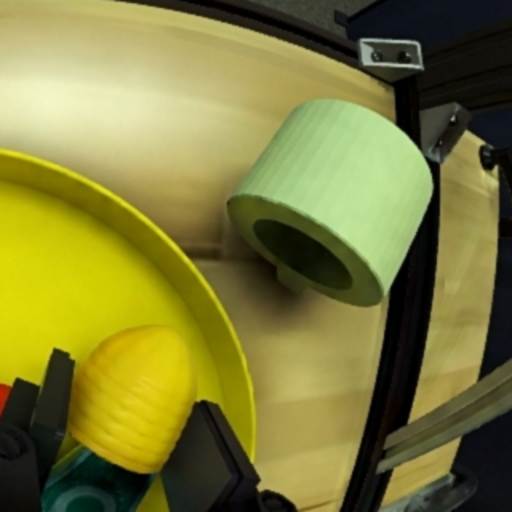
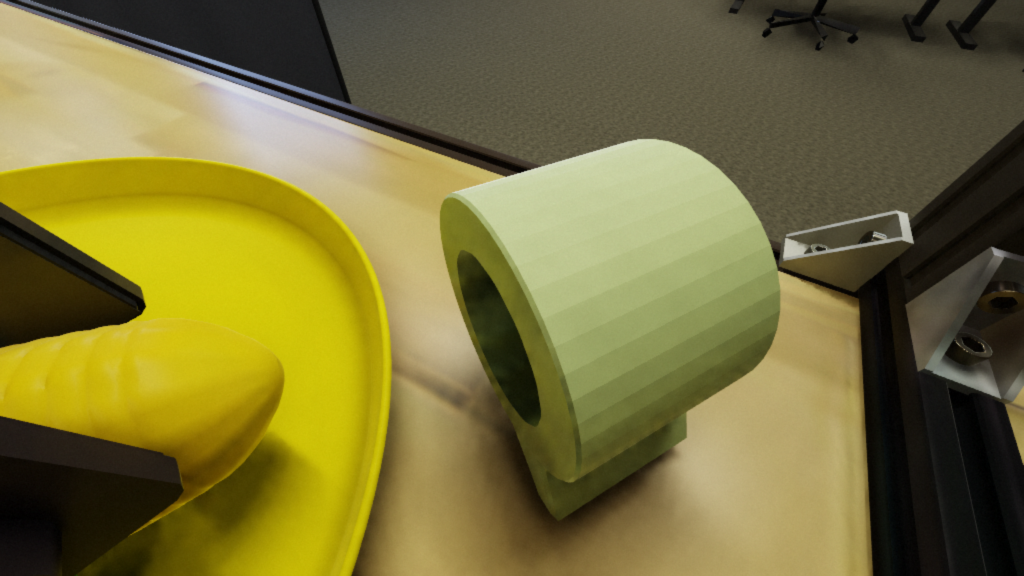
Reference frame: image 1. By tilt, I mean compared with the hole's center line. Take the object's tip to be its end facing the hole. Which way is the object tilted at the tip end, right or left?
Left
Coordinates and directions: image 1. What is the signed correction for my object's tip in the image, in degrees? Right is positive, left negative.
3°
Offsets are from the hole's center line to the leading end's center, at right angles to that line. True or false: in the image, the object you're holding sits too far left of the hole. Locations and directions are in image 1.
True
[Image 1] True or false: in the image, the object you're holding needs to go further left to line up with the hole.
False
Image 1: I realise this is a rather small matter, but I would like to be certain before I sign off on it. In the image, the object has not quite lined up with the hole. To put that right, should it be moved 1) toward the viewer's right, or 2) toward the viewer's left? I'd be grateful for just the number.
1
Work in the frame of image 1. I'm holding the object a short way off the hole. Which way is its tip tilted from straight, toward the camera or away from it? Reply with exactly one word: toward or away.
away
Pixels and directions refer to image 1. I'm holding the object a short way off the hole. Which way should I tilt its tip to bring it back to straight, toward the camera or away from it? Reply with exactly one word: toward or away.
toward
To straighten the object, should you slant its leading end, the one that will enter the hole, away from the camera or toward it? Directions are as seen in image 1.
toward
